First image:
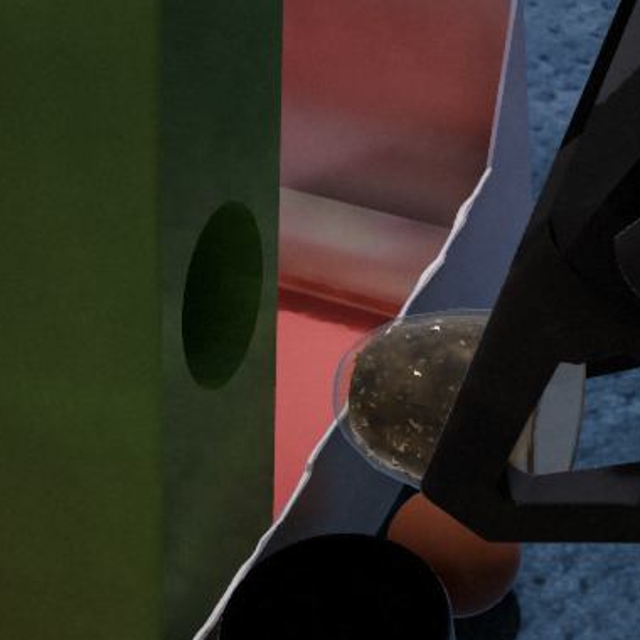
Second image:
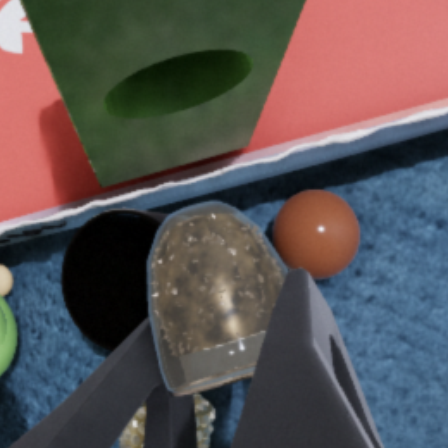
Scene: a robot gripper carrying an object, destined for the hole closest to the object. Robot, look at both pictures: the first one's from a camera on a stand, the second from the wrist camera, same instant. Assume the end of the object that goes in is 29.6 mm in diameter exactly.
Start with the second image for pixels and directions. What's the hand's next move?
Shift the object 4.5 mm right and 10.3 mm towards the camera. Then slide it straight in.
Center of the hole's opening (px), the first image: [224, 295]
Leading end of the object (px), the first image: [346, 386]
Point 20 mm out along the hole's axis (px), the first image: [340, 313]
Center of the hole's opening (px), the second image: [178, 86]
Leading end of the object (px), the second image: [193, 210]
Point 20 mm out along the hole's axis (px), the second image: [208, 181]
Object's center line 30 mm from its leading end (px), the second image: [236, 352]
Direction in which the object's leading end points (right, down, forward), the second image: [-0.29, -0.93, 0.22]
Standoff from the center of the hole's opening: 22.7 mm
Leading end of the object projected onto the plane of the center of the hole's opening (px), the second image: [162, 108]
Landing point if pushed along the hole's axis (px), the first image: [214, 365]

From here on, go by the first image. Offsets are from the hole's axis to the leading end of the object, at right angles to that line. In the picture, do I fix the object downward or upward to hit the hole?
Fix it upward in the picture.
